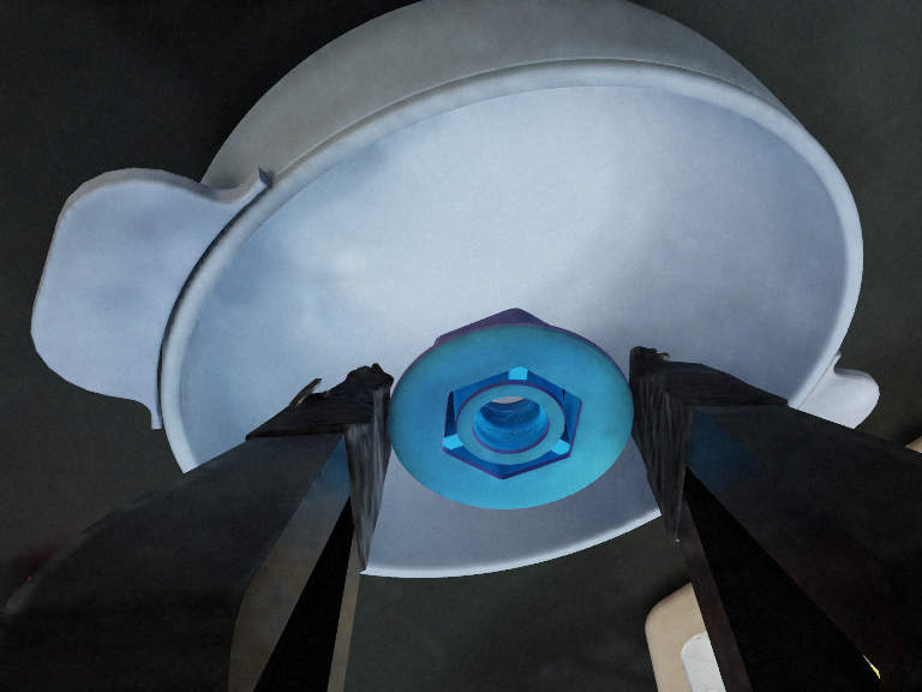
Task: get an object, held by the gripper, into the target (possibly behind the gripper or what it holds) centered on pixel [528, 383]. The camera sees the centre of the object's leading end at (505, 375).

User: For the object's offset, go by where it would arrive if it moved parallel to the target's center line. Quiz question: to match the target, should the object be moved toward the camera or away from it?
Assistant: Away from it

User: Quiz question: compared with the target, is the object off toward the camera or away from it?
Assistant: Toward it

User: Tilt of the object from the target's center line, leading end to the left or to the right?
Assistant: right

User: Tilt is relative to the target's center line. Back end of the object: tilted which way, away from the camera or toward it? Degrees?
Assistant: Toward the camera, 11°

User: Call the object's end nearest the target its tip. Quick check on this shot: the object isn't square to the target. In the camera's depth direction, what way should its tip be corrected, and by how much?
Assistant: Toward the camera, 11°
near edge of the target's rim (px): (438, 114)
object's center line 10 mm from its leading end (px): (509, 417)
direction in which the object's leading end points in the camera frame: [-0.03, -0.61, 0.79]
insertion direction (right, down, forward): [-0.21, -0.70, 0.68]
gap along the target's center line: 5 mm
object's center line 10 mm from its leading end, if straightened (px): (521, 422)
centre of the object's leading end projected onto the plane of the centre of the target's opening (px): (498, 353)
